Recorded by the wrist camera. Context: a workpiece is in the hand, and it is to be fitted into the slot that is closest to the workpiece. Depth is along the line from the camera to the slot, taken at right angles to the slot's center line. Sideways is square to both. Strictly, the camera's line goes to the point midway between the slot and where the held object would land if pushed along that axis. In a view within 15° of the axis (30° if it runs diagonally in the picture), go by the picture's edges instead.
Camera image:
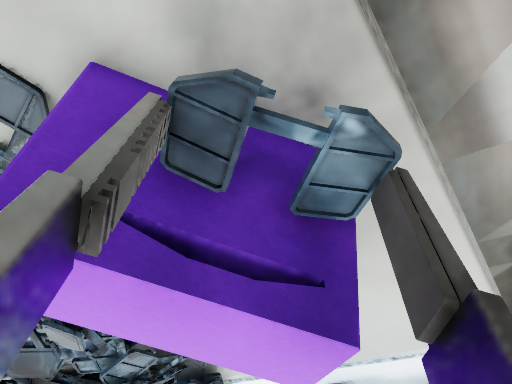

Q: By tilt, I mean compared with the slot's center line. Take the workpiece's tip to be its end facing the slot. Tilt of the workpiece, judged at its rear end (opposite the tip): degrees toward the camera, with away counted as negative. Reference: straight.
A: 6°
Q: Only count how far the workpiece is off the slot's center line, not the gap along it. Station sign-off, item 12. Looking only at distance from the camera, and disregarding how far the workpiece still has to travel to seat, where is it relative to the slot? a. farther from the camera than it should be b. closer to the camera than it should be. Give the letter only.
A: a
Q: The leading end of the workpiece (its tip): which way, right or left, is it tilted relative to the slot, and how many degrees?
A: Right, 4°
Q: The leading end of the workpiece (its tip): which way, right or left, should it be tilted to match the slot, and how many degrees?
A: Left, 4°
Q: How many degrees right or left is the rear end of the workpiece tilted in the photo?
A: 4° left.
